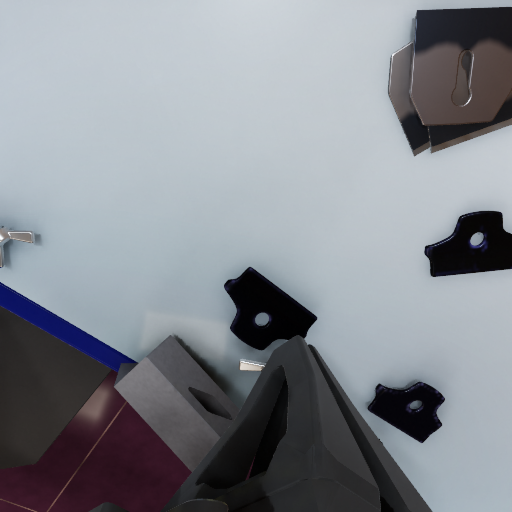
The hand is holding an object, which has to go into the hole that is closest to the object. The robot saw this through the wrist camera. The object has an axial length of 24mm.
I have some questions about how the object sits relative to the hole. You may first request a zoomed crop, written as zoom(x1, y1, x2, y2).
zoom(160, 340, 320, 500)
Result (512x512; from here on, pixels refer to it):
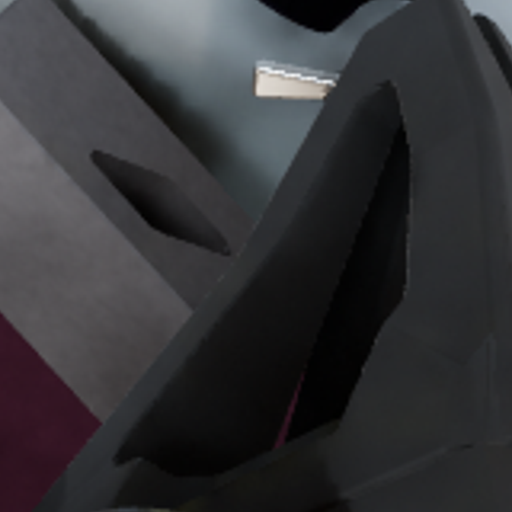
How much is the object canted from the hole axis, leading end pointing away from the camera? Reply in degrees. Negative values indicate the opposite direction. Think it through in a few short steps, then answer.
Leading end at [306, 134]
10 mm back along its center line: [361, 97]
If it were straight, that would be at [358, 97]
The difference has a component of 2.5 px farther from the camera
At about 4.68 px/mm, that's 2.5 / 4.68 = 0.5 mm
Its back end leans asin(0.5 / 10) = 3° that way, so its leading end points closer to the camera
=> -3
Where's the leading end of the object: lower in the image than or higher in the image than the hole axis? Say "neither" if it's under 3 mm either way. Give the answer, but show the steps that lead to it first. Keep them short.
Leading end at [306, 134], hole at [162, 203]
Gap along the axis ≈ 27.6 mm
Pushed straight in, it lands at [177, 228]
Its miss has a component of 28.9 px down in the image
Scale that way ≈ 7.44 px/mm
Offset = 28.9 / 7.44 = 3.9 mm
=> Lower
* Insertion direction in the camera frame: [-0.65, 0.60, 0.47]
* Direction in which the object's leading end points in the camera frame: [-0.68, 0.59, 0.42]
